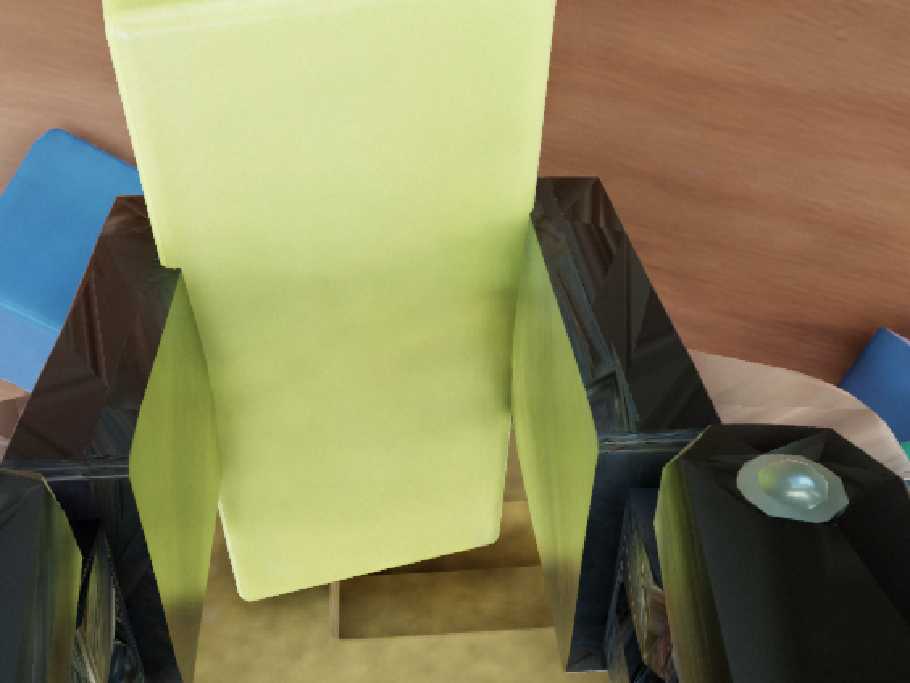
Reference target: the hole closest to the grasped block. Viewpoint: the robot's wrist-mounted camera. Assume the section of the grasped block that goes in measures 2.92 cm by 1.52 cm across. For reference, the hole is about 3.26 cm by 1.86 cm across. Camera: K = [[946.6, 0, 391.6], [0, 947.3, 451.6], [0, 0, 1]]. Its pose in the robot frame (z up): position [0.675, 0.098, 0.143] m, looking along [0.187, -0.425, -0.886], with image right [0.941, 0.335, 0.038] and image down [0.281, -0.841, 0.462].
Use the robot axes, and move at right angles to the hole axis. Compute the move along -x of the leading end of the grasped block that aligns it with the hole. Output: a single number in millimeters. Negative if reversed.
-11.4
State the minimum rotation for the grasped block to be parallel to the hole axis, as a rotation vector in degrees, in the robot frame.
[1, 0, 1]
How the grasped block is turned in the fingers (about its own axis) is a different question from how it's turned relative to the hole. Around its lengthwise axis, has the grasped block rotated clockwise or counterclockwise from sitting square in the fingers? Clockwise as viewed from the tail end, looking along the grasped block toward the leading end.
counterclockwise
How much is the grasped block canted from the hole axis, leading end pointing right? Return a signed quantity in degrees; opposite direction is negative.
-1
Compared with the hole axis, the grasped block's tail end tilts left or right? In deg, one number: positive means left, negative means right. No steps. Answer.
-1
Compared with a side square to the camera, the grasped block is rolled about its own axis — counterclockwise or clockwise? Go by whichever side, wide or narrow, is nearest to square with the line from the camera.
counterclockwise
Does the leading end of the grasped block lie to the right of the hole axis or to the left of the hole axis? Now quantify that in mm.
left, 12.2 mm
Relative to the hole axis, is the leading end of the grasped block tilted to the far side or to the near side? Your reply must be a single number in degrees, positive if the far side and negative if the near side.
-1
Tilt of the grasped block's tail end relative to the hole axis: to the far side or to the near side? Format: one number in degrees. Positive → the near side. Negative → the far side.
-1
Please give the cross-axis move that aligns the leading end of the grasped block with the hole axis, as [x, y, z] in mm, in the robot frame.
[11.4, 4.5, 0.3]
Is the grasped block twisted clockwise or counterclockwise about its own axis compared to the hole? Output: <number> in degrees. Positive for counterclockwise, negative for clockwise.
+13
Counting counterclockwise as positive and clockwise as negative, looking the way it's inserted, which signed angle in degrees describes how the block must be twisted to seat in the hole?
-13°
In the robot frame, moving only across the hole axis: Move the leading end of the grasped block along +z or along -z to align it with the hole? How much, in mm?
+z, 0.3 mm
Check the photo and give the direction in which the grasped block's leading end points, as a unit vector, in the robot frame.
[0.35, -0.89, -0.31]
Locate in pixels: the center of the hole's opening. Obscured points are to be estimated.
(465, 564)
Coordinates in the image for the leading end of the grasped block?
(358, 524)
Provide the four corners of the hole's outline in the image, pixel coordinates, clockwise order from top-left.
(329, 512), (586, 497), (618, 623), (330, 640)
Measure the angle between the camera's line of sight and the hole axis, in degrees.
36°
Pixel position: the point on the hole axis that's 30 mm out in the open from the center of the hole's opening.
(474, 378)
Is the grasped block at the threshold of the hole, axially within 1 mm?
no
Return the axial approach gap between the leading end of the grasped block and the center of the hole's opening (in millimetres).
8.4 mm
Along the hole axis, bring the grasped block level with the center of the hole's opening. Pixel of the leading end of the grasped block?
(362, 568)
